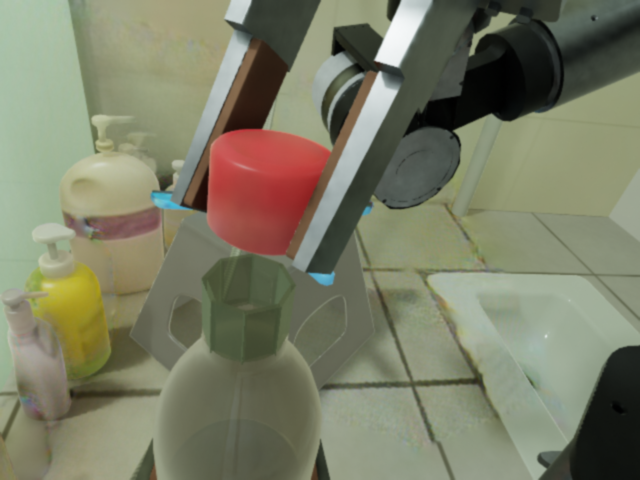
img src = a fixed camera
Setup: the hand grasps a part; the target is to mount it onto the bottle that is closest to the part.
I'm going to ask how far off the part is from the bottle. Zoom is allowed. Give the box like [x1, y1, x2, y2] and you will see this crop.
[100, 140, 410, 450]
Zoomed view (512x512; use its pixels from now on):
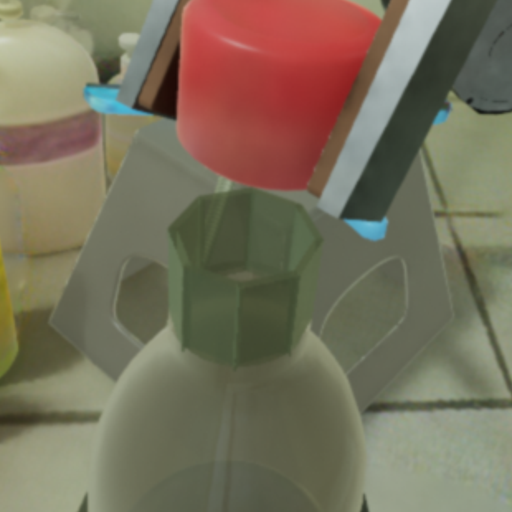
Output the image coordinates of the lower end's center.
x=274, y=144
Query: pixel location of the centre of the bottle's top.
x=246, y=232
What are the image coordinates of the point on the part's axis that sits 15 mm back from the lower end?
x=285, y=60
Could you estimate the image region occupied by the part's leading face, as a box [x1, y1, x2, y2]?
[179, 101, 365, 196]
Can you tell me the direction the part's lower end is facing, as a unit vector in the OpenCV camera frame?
[-0.17, 0.85, 0.50]
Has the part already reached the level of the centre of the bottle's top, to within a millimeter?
no
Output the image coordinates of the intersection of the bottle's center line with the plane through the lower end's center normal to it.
x=252, y=161
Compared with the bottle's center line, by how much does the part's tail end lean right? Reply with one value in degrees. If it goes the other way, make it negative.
1.4
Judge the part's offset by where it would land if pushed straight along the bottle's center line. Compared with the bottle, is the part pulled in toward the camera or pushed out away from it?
Pushed out
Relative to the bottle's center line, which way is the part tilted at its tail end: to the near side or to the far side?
far side
